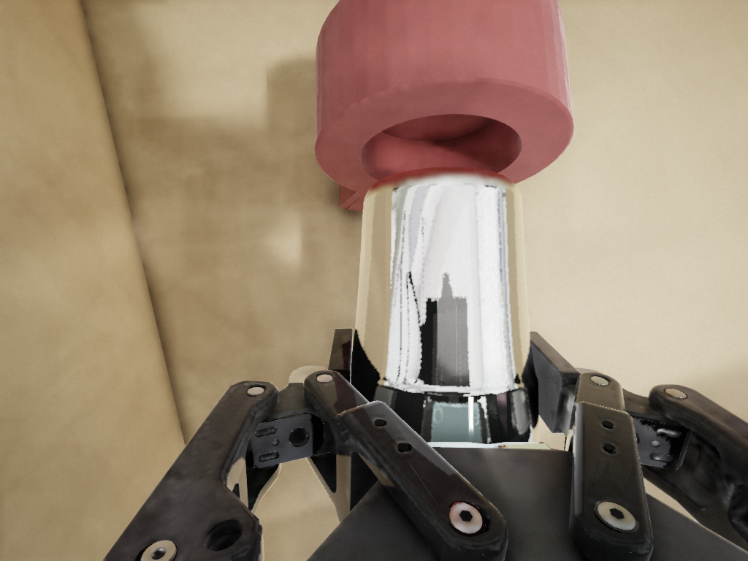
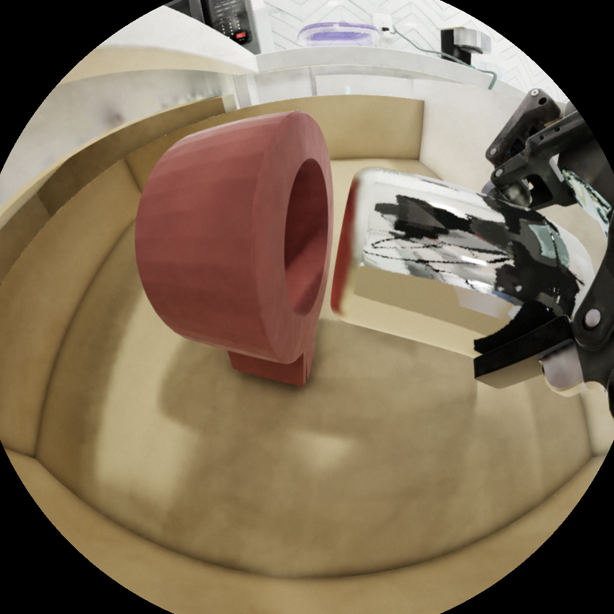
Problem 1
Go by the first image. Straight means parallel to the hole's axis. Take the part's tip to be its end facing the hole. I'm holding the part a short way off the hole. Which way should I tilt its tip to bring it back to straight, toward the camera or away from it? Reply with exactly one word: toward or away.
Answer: away
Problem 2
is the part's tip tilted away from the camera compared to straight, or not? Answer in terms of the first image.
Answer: no
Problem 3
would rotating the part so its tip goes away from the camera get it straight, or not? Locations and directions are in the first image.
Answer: yes
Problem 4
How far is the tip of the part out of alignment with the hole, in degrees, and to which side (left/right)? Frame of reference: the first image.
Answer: 3 degrees, right
